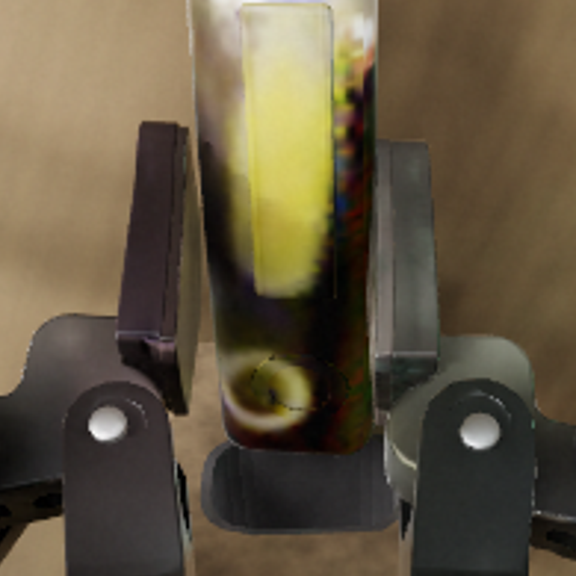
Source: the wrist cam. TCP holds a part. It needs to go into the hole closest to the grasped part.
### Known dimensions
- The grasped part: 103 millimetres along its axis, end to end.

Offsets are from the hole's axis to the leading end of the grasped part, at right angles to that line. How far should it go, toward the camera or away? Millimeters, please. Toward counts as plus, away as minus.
+9 mm

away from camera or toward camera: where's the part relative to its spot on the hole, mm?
away from camera, 9 mm

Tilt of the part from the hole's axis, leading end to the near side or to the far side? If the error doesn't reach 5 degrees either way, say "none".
none

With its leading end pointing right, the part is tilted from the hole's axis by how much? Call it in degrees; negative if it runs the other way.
-1
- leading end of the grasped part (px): (300, 435)
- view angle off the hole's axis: 42 degrees
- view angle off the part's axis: 46 degrees
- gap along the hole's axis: 2 mm
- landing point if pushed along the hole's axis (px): (300, 444)
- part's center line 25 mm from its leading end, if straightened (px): (293, 325)
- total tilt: 1 degree
